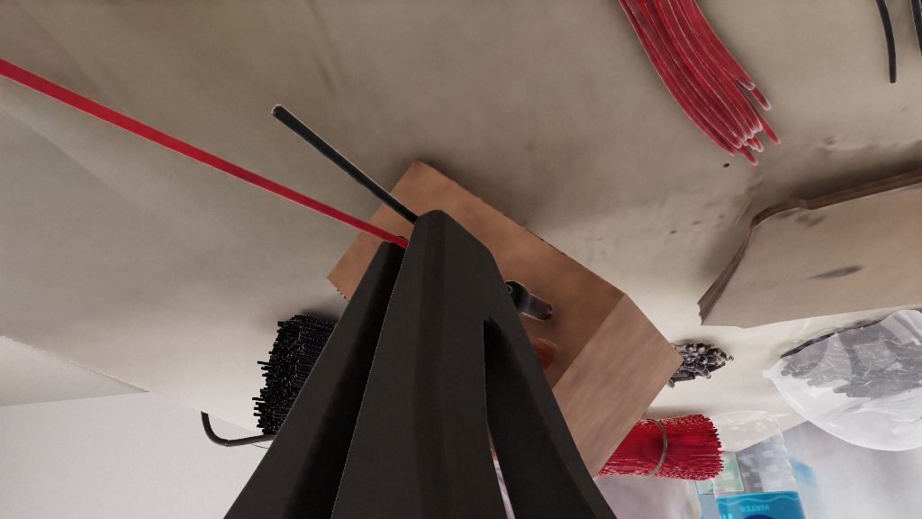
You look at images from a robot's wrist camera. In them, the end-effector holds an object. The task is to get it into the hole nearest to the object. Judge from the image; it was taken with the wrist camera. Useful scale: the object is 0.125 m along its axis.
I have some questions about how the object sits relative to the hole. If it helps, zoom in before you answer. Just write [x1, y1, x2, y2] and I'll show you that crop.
[420, 200, 630, 410]
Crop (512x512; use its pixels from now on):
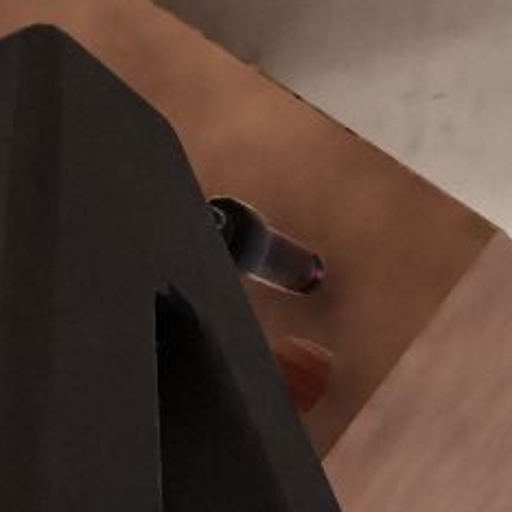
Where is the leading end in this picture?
(308, 274)
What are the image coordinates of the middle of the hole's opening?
(292, 375)
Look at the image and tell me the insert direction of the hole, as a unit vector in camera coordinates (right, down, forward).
[0.50, 0.36, 0.79]
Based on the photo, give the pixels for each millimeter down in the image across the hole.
12.4
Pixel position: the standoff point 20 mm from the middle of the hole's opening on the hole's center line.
(177, 307)
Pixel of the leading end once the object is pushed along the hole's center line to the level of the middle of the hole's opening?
(315, 280)
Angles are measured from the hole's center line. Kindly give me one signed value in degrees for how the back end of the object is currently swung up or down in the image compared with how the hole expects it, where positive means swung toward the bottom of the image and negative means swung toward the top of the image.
+4°
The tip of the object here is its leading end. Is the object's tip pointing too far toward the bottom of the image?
No
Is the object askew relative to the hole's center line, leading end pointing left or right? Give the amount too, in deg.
Right, 4 degrees
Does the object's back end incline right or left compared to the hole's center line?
Left
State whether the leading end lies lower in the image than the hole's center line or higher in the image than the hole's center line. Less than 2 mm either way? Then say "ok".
Higher
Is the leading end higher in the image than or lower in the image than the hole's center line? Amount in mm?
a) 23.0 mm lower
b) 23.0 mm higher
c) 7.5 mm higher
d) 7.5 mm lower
c
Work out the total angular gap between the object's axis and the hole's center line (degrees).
6 degrees
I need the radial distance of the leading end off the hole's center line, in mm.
7.9 mm
